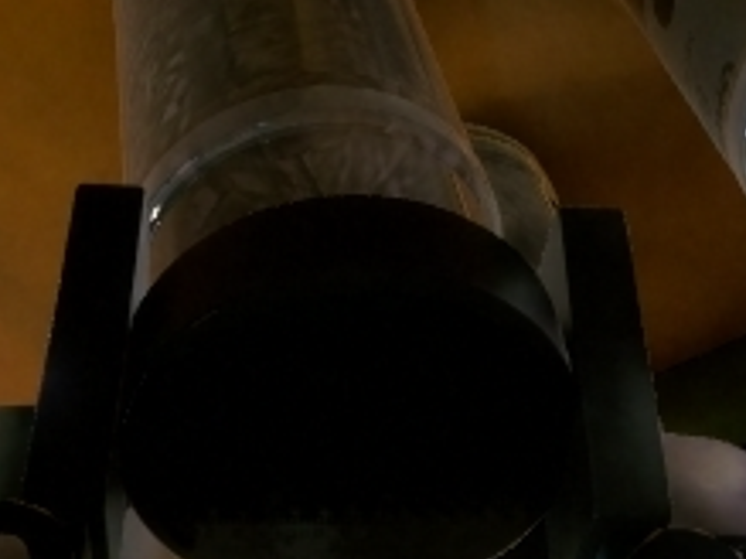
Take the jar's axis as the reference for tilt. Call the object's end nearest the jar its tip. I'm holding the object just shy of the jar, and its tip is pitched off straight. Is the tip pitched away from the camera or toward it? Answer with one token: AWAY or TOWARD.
AWAY
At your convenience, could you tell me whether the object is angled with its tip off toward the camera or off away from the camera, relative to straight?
Away
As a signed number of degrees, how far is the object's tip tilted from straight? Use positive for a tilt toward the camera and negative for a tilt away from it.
-2°
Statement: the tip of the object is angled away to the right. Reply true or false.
true
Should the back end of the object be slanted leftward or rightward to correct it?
It should be slanted rightward.
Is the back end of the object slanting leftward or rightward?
It slants leftward.
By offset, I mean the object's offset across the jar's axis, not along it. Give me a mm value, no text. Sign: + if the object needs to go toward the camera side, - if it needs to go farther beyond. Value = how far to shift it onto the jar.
-2.4
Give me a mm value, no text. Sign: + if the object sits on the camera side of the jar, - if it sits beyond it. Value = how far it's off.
2.4
